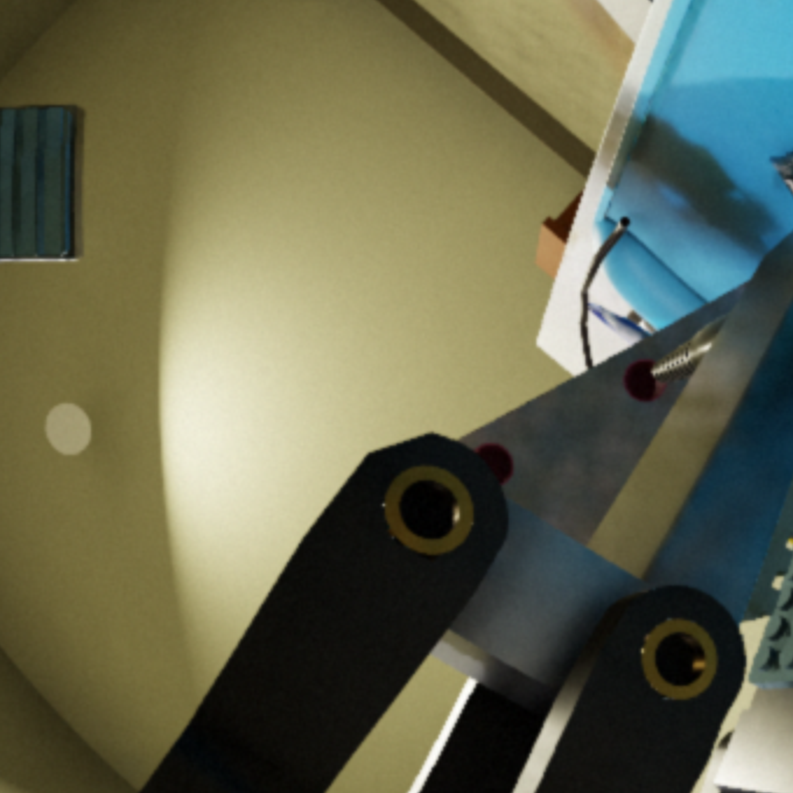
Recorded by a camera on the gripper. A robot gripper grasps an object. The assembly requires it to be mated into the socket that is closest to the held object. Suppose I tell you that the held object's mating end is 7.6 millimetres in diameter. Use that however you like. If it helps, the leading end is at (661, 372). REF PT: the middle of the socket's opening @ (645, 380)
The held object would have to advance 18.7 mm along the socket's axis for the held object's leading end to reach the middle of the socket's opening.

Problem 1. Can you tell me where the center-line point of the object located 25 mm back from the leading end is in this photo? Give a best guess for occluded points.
(693, 358)
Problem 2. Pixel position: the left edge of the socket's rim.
(625, 379)
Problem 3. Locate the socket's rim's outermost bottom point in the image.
(644, 400)
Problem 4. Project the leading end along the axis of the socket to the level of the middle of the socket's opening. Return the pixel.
(649, 377)
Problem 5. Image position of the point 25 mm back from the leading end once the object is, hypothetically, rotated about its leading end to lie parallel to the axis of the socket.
(681, 363)
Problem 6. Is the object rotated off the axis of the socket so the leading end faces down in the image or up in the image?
Down
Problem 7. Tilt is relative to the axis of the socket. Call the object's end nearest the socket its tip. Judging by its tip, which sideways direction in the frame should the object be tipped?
Right
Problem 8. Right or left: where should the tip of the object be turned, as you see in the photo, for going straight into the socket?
right
